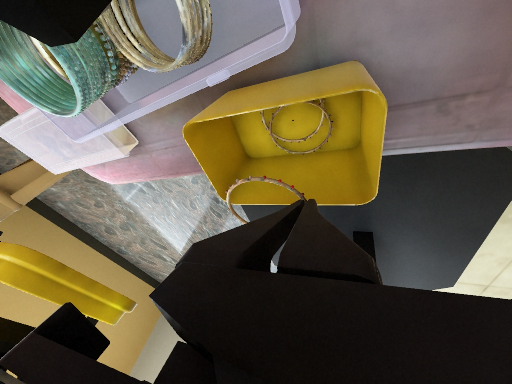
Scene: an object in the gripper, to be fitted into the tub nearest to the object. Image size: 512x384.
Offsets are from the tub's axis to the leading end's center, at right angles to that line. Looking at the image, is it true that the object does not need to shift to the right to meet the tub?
Yes

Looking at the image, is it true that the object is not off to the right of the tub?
No

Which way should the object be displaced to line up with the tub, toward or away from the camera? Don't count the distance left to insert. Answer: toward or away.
toward
